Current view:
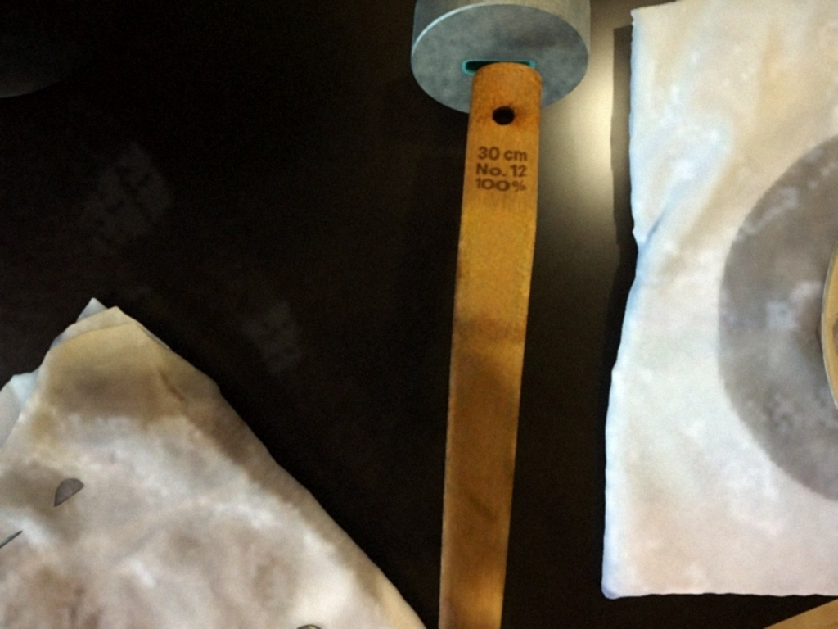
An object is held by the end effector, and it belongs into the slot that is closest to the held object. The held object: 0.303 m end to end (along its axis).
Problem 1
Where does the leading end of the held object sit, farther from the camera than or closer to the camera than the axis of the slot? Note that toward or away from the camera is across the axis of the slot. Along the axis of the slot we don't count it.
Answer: Closer

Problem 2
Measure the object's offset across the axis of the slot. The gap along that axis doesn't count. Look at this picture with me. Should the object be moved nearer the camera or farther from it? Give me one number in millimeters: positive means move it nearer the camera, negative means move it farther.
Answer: -11.5 mm

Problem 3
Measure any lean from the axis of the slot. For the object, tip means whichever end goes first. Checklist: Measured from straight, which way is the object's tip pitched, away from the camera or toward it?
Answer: The tip is pitched 5.4° away from the camera.

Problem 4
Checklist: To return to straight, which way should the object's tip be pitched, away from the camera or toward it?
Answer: The tip should be pitched 5.4° toward the camera.

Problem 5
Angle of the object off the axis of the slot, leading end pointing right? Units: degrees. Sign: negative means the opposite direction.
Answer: 0.8
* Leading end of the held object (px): x=507, y=69
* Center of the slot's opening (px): x=498, y=68
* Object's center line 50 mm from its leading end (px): x=498, y=205
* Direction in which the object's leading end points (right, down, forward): [0.10, -0.95, 0.30]
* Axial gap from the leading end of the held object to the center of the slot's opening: 8.8 mm
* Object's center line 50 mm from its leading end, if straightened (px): x=500, y=212
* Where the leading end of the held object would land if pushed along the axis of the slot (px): x=508, y=46
